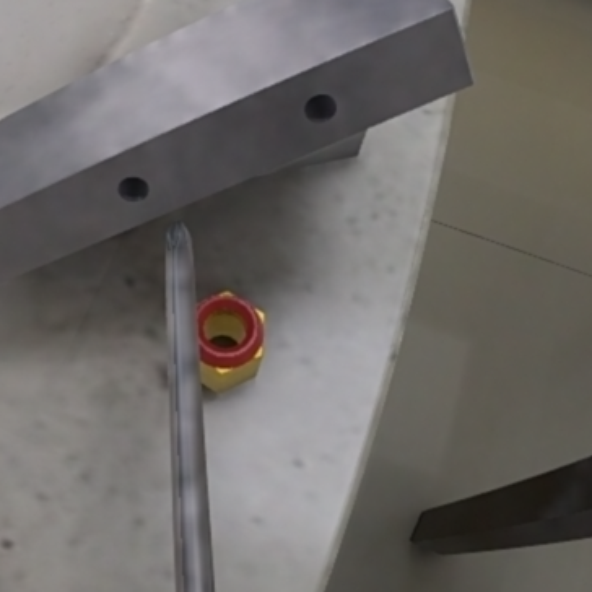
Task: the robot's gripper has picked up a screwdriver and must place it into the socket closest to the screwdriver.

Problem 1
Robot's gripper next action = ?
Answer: Shift the screwdriver 9.7 mm left and 4.8 mm towards the camera. Then push it straight in.

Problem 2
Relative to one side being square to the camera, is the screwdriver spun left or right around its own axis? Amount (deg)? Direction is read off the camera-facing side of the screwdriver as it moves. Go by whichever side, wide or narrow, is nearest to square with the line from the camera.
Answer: 26 deg left

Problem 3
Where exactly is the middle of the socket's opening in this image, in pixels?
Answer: (133, 189)

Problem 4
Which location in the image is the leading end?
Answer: (177, 220)

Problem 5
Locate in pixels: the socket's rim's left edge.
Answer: (117, 189)

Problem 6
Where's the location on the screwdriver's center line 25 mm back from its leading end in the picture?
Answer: (181, 304)

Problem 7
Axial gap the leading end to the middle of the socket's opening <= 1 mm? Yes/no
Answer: No

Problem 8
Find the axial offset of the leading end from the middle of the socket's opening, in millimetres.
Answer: 5.0

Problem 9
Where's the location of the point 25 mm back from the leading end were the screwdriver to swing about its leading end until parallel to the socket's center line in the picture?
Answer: (182, 303)

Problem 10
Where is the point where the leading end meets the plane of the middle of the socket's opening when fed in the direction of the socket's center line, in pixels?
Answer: (177, 206)
